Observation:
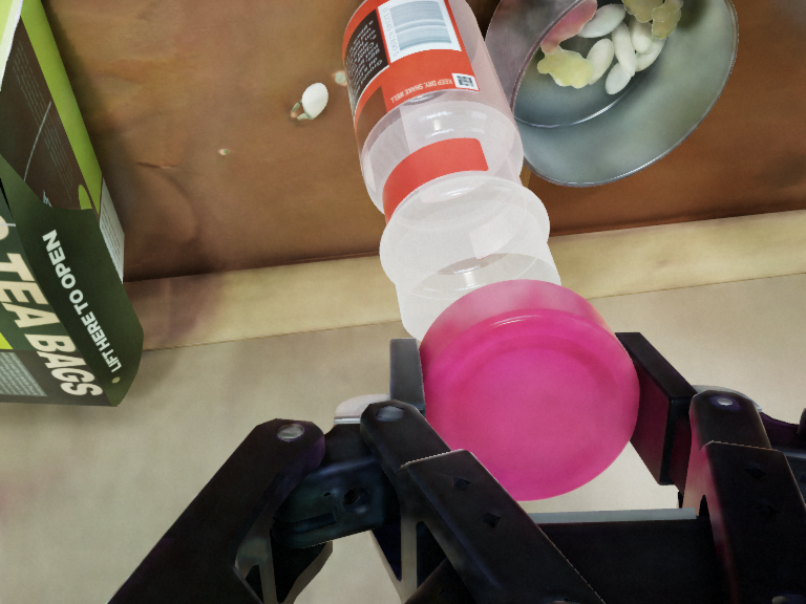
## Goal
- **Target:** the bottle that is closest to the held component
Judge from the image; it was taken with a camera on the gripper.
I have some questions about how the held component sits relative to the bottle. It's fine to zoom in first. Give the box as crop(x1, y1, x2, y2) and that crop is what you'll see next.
crop(230, 134, 700, 604)
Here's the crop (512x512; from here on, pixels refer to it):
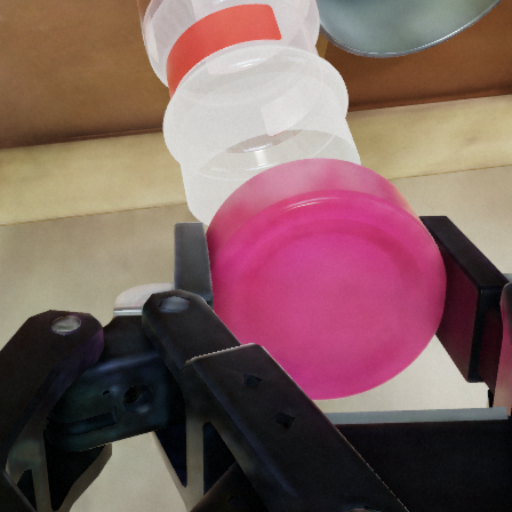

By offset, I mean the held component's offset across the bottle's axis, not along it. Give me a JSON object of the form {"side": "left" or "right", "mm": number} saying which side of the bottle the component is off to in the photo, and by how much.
{"side": "right", "mm": 3.8}

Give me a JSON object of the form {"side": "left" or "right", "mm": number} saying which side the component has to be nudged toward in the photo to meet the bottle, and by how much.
{"side": "left", "mm": 3.8}

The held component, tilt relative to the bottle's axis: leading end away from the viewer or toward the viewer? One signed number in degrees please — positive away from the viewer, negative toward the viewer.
34

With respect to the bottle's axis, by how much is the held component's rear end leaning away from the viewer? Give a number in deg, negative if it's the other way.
-34
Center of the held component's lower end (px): (311, 261)
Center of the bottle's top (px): (258, 131)
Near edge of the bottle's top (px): (241, 72)
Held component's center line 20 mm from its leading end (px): (327, 306)
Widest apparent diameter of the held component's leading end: 223 px
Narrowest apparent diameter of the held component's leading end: 193 px
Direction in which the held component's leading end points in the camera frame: [-0.01, -0.37, 0.93]
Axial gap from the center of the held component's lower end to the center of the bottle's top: 41.1 mm
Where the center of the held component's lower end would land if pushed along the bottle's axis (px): (272, 129)
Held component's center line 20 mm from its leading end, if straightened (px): (333, 339)
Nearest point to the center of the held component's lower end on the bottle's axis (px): (294, 263)
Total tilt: 34 degrees
